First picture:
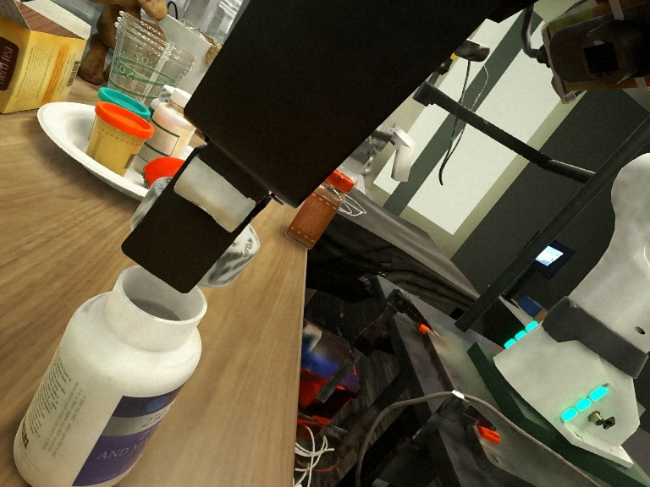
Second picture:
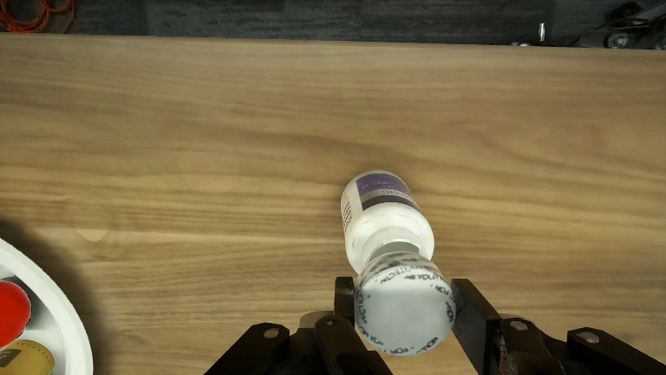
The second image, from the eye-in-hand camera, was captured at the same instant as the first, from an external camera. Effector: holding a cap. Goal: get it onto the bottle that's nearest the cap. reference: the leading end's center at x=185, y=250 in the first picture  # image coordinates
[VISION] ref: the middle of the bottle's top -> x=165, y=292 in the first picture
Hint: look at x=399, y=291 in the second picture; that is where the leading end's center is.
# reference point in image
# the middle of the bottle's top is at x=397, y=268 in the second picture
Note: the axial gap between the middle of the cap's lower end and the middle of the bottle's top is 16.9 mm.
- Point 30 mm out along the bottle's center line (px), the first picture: x=203, y=223
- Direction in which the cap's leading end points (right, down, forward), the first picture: [-0.62, 0.75, 0.23]
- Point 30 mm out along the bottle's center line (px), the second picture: x=410, y=308
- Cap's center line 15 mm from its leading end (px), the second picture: x=405, y=310
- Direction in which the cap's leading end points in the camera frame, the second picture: [0.01, -0.25, 0.97]
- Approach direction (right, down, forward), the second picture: [-0.02, -0.34, 0.94]
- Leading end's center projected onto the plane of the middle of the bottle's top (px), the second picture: x=392, y=270
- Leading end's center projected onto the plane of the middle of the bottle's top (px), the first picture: x=164, y=288

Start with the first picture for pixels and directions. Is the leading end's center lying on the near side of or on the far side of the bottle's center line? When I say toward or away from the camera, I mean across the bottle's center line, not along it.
Far side

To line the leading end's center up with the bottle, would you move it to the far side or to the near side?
Near side
